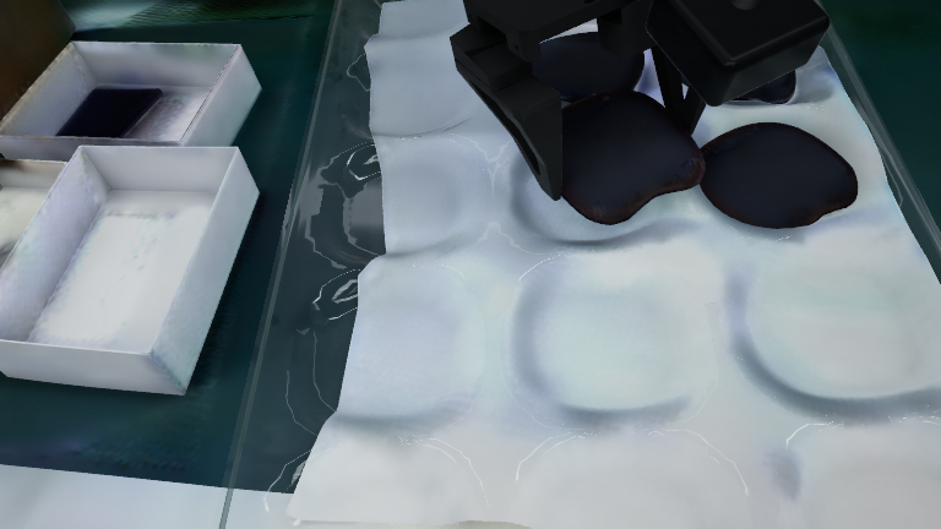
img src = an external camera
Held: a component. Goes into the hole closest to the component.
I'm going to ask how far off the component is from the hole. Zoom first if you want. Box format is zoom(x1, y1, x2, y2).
zoom(410, 30, 790, 410)
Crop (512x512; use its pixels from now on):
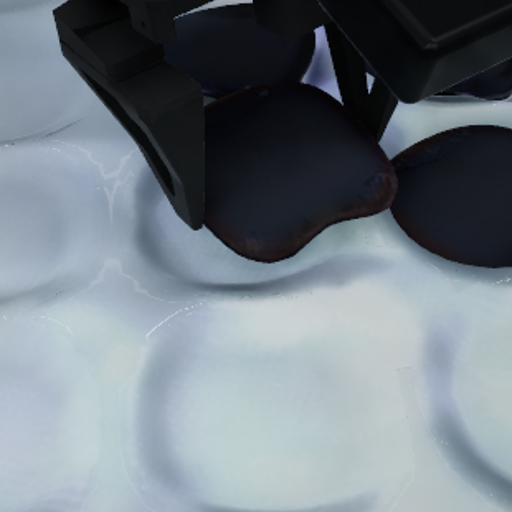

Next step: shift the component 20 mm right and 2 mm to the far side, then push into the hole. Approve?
No. That move goes the wrong way. Tilt the component's upper end 6 degrees left and 7 degrees to the far side, pivoting on its bottom. Shift the component 20 mm left and 2 mm to the far side. Then slide it straight in.

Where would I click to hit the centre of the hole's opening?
(228, 205)

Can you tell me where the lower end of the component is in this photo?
(279, 169)

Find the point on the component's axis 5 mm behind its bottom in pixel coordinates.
(281, 160)

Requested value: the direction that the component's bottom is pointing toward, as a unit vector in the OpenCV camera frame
[0.05, 0.51, 0.86]

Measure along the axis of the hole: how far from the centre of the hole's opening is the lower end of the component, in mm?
21 mm

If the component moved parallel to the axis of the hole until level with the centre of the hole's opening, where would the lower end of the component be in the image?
(278, 208)
